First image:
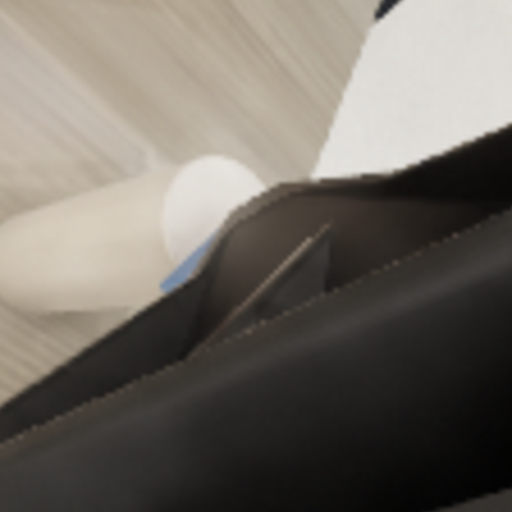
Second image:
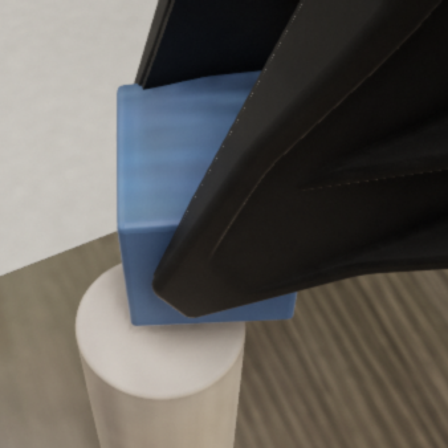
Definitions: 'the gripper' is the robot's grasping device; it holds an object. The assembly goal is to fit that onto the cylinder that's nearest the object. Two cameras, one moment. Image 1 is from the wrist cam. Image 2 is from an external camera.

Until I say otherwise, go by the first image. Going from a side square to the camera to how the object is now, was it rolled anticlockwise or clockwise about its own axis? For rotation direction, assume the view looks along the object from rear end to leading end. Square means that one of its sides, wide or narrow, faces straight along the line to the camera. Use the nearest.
Anticlockwise
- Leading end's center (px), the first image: [241, 302]
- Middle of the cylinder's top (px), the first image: [227, 227]
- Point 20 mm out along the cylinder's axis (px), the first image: [296, 214]
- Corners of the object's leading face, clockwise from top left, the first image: [156, 285], [242, 203], [309, 316], [239, 402]
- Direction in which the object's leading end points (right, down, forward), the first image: [-0.72, 0.03, 0.69]
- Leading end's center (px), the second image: [206, 253]
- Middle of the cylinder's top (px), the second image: [158, 321]
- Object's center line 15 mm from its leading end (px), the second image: [205, 201]
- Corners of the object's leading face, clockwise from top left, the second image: [128, 193], [277, 181], [294, 320], [130, 327]
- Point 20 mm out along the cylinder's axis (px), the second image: [154, 259]
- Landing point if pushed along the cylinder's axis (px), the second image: [205, 261]
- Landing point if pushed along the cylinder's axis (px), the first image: [233, 302]
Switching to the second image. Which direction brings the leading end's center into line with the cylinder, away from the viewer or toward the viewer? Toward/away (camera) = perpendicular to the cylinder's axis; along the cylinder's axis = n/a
Toward
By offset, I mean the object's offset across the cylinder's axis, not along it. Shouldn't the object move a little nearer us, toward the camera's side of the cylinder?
Yes
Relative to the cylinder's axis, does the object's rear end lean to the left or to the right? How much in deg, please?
1° left
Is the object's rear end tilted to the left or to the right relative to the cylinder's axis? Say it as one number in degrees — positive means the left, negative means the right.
1
